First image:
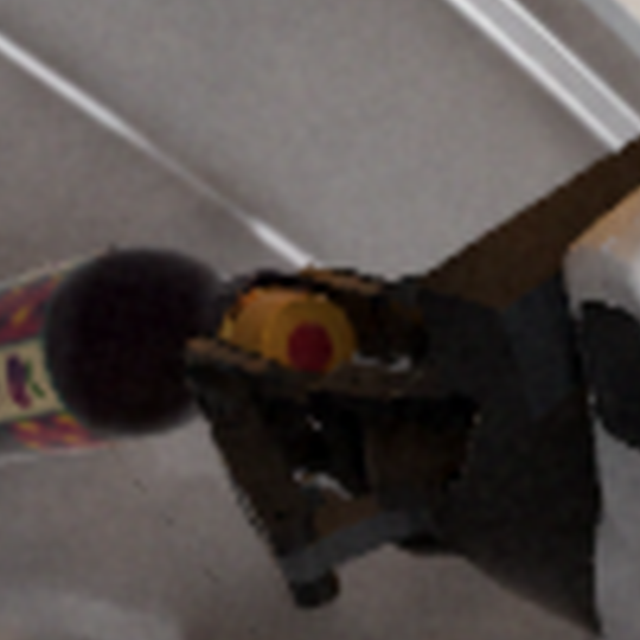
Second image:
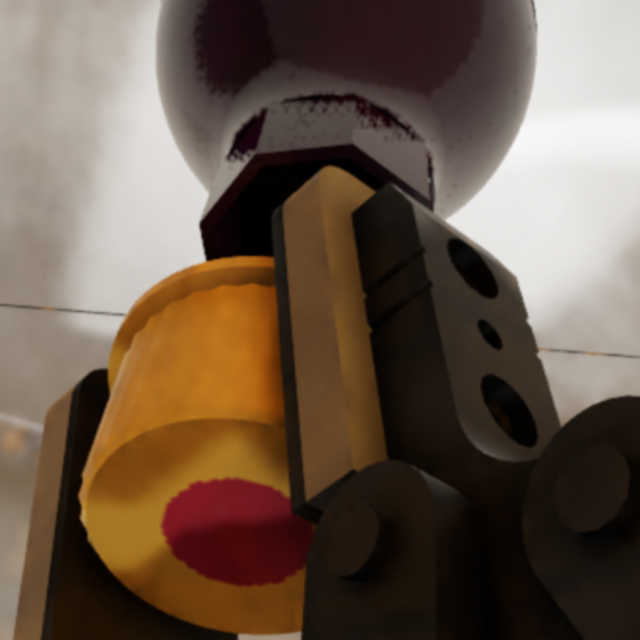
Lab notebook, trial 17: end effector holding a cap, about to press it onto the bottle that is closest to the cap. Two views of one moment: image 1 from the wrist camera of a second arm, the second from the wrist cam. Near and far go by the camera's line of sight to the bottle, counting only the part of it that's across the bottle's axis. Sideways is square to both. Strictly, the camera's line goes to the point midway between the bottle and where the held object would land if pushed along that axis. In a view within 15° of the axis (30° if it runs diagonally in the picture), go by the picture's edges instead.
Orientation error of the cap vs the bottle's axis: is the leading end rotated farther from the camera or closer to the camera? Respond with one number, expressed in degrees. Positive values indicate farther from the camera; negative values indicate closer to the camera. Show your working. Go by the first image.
Leading end at x=271, y=345
10 mm back along its center line: x=290, y=347
If it were straight, that would be at x=292, y=342
The difference has a component of 3.0 px closer to the camera
At about 3.02 px/mm, that's 3.0 / 3.02 = 1.0 mm
Its rear end leans asin(1.0 / 10) = 6° that way, so its leading end points farther from the camera
So: +6
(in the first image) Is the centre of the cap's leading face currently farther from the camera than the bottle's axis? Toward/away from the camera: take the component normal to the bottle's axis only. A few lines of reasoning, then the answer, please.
The first image: leading end at x=271, y=345, bottle at x=277, y=314
The second image: leading end at x=267, y=385, bottle at x=319, y=256
Let g be the gap along the axis, d the offset away from the first image's camera, and s the offset downward in the first image
s ≈ 8.5 mm
In the first image it looks -3.3 mm out along the axis: 0.59 g + 0.81 d - 0.01 s = -3.3
In the second image it looks 14.0 mm out along the axis: 0.45 g - 0.45 d + 0.77 s = 14.0
Solving: g = 7.3 mm, d = -9.3 mm
So: No
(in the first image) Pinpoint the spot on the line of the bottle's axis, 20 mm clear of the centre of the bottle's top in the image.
x=320, y=305
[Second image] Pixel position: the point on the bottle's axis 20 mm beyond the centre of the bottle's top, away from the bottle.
x=308, y=355
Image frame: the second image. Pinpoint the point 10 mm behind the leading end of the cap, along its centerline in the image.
x=253, y=454
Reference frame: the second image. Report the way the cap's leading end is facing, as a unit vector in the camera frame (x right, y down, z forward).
[0.11, -0.53, 0.84]
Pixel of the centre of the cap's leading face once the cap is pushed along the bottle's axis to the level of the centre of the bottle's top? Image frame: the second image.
x=273, y=348
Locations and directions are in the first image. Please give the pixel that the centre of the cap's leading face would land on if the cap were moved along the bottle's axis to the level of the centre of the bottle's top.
x=255, y=348
